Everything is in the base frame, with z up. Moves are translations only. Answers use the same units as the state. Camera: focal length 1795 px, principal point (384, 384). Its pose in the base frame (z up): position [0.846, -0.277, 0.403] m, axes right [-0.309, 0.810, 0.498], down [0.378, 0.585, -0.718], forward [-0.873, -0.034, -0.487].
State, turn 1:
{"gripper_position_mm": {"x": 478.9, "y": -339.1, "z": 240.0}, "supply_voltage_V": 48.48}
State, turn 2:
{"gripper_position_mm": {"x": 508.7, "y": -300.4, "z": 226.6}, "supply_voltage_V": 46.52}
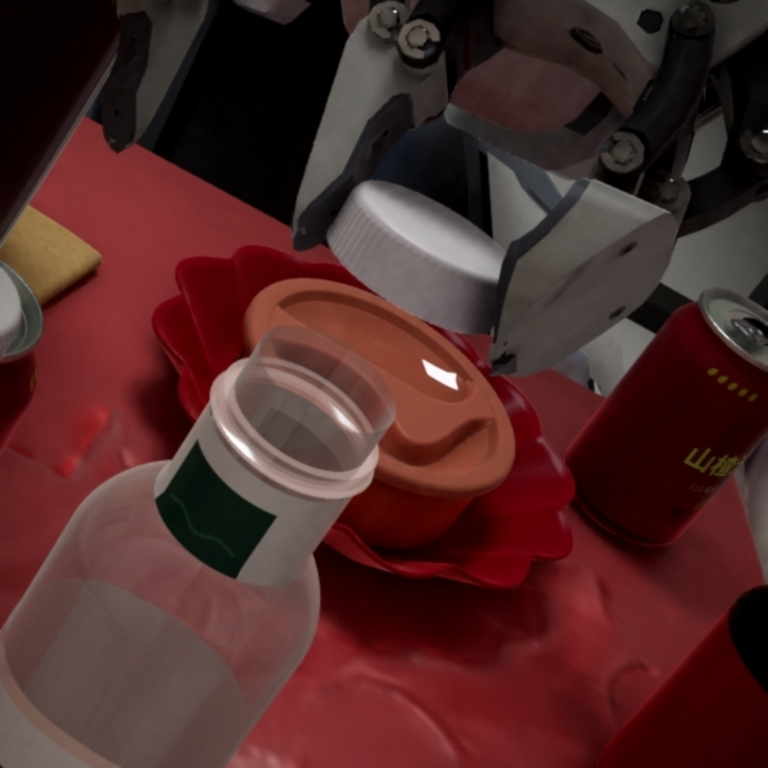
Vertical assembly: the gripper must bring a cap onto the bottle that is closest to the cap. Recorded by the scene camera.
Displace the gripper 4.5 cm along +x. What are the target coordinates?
{"x": 553.7, "y": -300.4, "z": 226.6}

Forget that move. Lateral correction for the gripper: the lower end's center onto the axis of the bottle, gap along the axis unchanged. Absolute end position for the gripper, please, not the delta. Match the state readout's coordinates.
{"x": 508.0, "y": -303.2, "z": 226.6}

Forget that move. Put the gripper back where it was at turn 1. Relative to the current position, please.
{"x": -29.8, "y": -38.7, "z": 13.4}

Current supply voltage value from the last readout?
46.52 V
